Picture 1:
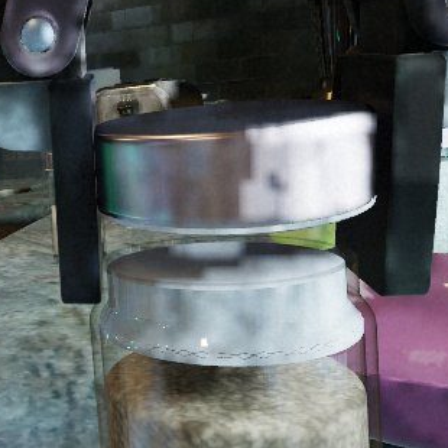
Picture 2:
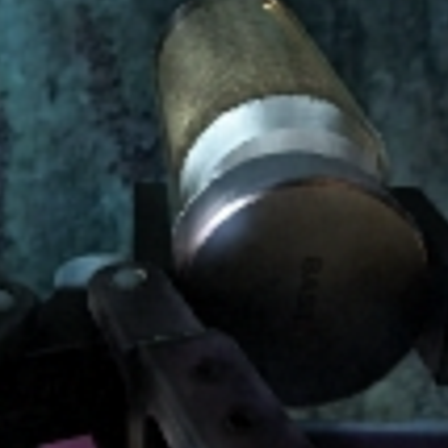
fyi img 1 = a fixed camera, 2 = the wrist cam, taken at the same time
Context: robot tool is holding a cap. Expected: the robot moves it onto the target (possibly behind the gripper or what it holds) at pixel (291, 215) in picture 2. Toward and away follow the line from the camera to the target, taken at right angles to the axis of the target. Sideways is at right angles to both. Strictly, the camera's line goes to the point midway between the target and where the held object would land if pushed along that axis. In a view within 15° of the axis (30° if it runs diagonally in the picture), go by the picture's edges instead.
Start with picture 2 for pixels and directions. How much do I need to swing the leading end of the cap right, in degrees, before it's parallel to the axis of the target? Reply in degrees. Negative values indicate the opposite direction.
3

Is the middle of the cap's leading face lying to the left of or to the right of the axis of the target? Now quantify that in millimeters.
4.0 mm left

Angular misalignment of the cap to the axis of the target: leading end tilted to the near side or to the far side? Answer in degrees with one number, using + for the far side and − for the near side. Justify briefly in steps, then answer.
If it were straight, the cap would be seen about 37° from end-on
It's seen about 31° from end-on
Its tail end leans 37 - 31 = 6° to the near side, so its leading end points to the far side
Answer: 6

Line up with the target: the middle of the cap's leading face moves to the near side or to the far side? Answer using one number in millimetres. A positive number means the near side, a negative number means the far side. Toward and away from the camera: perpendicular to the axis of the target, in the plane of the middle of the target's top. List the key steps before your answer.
Picture 2: leading end at (286, 263), target at (291, 215)
Picture 1: leading end at (225, 199), target at (218, 255)
Let g be the gap along the axis, d the offset away from picture 2's camera, and s the offset to the right in picture 2
s ≈ -4.0 mm
In picture 2 it looks 7.8 mm out along the axis: 0.56 g + 0.83 d + 0.02 s = 7.8
In picture 1 it looks 9.4 mm out along the axis: 0.98 g + 0.17 d - 0.1 s = 9.4
Solving: g = 8.5 mm, d = 3.7 mm
Answer: 3.7
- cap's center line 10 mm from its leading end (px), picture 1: (222, 141)
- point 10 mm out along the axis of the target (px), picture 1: (215, 194)
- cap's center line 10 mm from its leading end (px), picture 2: (298, 291)
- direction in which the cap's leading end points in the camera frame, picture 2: [-0.07, -0.30, 0.95]
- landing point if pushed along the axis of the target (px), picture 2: (277, 237)
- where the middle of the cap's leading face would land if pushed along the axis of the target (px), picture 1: (227, 248)
